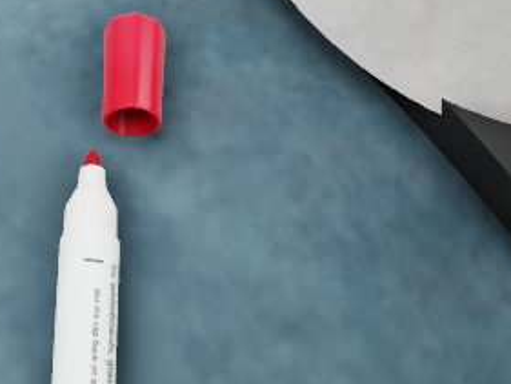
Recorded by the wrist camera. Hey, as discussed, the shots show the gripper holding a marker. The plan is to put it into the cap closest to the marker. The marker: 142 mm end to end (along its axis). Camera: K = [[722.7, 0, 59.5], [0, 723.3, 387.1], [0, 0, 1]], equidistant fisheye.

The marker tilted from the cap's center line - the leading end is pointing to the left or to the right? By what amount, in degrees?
1° left
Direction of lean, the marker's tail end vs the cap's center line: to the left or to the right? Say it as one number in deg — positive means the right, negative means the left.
+1
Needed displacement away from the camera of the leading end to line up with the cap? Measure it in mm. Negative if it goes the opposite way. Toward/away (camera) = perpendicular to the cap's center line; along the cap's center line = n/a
-1.9
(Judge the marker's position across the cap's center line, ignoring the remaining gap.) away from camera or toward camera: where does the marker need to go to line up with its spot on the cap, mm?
toward camera, 1.9 mm
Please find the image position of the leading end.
(93, 151)
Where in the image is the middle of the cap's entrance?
(131, 122)
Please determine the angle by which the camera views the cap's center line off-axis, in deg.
57
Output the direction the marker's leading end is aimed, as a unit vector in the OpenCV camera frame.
[0.05, -0.97, 0.23]
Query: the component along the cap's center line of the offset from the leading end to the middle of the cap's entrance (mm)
8.5
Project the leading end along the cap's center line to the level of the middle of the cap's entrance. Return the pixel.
(95, 124)
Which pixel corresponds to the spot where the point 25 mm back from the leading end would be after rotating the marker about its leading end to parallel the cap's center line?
(87, 238)
